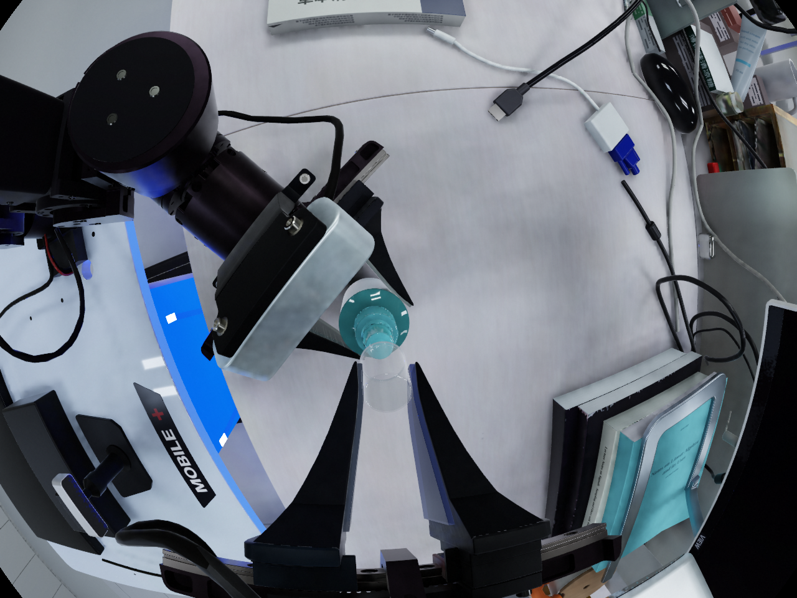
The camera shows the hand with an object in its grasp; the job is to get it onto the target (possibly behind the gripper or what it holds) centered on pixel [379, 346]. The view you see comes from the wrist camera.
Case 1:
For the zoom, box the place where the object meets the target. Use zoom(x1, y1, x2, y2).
zoom(330, 310, 440, 420)
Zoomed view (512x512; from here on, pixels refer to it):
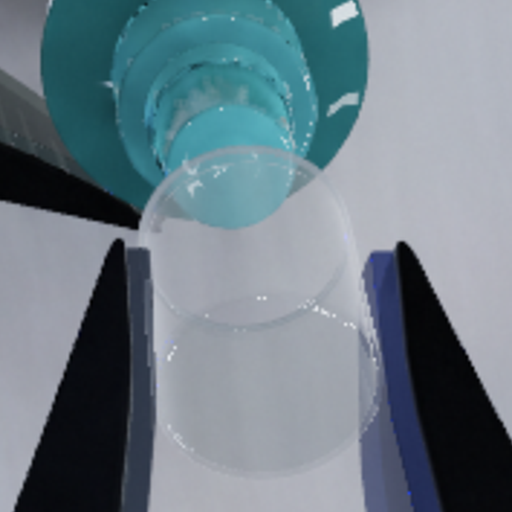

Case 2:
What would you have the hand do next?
Tilt the object's back end 9° towards the camera, pivoting on its leading end. Then slide it straight on.
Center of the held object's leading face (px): (245, 240)
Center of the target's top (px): (231, 169)
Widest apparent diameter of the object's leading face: 214 px
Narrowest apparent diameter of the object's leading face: 184 px
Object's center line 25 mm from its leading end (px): (268, 392)
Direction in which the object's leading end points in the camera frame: [-0.12, -0.33, 0.94]
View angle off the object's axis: 30°
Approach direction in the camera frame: [-0.12, -0.18, 0.98]
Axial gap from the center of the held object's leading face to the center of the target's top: 22.8 mm
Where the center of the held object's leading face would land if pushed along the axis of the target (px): (229, 166)
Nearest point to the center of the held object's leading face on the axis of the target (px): (246, 243)
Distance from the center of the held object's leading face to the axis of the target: 0.4 mm
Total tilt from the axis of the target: 9°
